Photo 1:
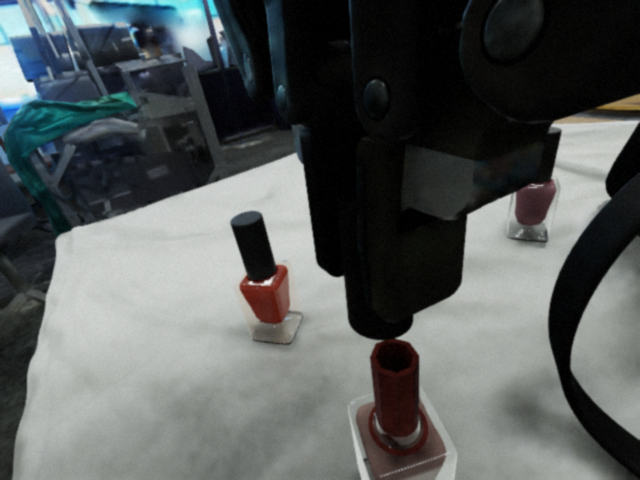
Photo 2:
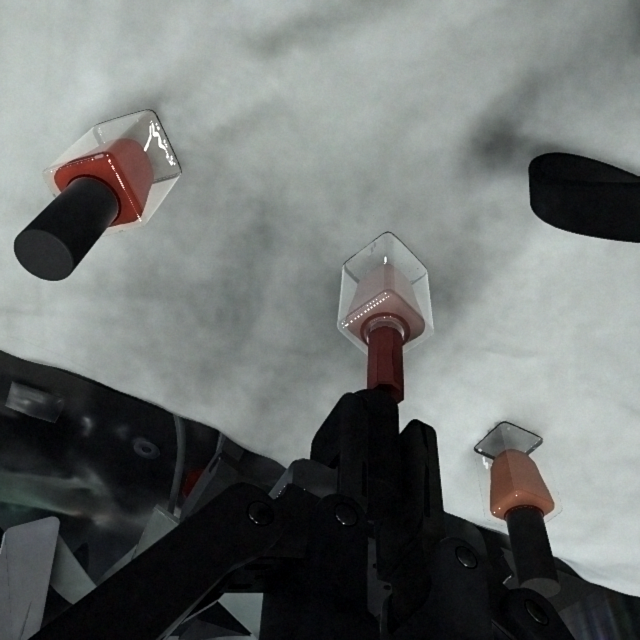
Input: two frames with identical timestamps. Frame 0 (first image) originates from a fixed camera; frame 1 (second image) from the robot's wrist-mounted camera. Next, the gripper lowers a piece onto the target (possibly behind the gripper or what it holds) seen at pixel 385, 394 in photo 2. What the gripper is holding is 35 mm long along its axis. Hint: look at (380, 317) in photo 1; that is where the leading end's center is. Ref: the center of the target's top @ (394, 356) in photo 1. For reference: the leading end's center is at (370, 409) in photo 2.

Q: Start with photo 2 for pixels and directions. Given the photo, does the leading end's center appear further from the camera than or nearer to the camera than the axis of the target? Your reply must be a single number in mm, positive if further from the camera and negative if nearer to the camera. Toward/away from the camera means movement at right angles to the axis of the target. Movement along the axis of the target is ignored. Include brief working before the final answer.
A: Photo 2: leading end at (370, 409), target at (385, 394)
Photo 1: leading end at (380, 317), target at (394, 356)
Let g be the gap along the axis, d the offset away from photo 2's camera, and s the offset to the right in photo 2
s ≈ -4.5 mm
In photo 2 it looks 4.5 mm out along the axis: 0.7 g + 0.71 d + 0.01 s = 4.5
In photo 1 it looks 9.6 mm out along the axis: 0.63 g - 0.73 d - 0.26 s = 9.6
Solving: g = 9.7 mm, d = -3.2 mm
=> -3.2

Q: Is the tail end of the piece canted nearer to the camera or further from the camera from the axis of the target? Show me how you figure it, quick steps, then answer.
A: If it were straight, the piece would be seen about 46° from end-on
It's seen about 42° from end-on
Its tail end leans 46 - 42 = 4° nearer to the camera, so its leading end points further from the camera
=> nearer
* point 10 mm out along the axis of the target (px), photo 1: (393, 329)
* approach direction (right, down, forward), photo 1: [0.15, 0.85, 0.51]
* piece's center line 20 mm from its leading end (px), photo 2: (369, 458)
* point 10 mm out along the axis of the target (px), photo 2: (385, 417)
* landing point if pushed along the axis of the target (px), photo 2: (371, 386)
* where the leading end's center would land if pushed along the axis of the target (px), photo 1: (382, 342)

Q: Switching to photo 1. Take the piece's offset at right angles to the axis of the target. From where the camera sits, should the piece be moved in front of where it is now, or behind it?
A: in front

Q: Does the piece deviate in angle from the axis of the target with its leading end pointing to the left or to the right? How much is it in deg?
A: 2° left
